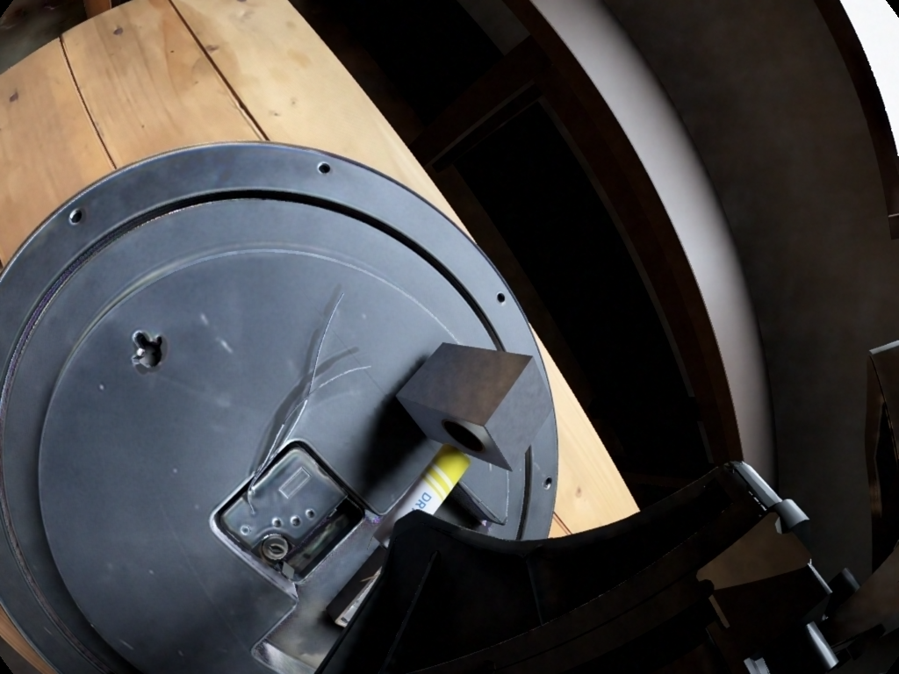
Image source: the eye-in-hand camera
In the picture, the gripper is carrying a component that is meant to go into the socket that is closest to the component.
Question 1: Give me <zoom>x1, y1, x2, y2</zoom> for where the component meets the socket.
<zoom>360, 370, 520, 530</zoom>
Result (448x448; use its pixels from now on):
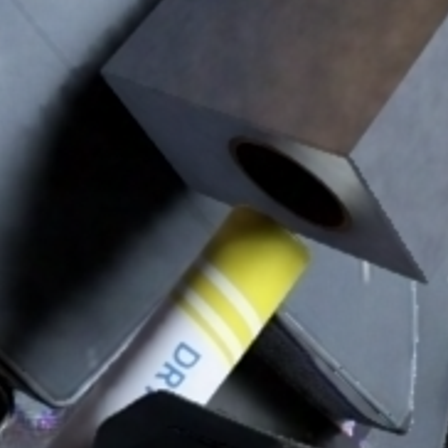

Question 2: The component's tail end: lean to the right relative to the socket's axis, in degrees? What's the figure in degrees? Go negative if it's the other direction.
1

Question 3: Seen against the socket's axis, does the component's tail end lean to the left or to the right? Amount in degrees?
1° right

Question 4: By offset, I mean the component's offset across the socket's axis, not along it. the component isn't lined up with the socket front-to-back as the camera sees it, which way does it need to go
forward, toward the camera

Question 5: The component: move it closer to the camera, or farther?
Closer

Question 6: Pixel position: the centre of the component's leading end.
(275, 229)

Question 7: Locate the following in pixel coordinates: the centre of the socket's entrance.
(289, 185)

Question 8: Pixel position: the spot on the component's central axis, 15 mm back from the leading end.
(216, 308)

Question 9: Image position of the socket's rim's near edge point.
(301, 168)

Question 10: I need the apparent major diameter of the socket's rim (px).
131

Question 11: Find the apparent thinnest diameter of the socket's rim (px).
41

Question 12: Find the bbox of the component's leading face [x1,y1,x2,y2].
[237, 200, 314, 256]

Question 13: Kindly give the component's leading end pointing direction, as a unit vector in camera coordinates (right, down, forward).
[0.58, -0.69, 0.43]

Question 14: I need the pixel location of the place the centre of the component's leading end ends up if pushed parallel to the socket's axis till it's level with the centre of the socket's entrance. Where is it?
(297, 199)
